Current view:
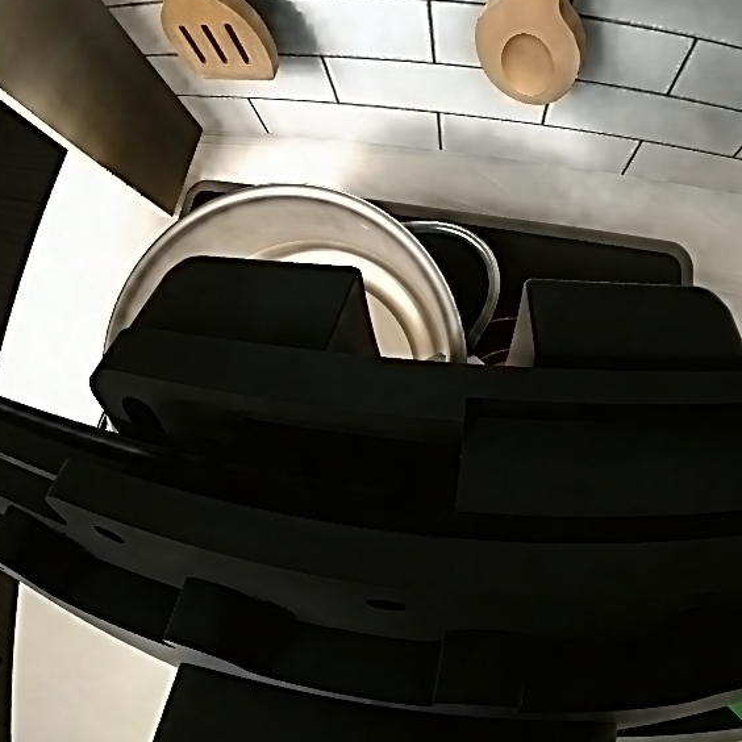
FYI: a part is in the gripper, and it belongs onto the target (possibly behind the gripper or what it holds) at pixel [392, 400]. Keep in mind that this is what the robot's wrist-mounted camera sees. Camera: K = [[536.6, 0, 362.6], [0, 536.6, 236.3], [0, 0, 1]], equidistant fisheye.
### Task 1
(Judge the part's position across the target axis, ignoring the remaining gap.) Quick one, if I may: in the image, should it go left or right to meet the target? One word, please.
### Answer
right
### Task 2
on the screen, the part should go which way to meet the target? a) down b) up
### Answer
a
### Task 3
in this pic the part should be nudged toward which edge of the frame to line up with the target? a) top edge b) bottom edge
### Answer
b
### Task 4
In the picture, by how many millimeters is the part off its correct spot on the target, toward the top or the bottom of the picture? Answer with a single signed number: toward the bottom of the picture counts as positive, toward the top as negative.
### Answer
-7 mm
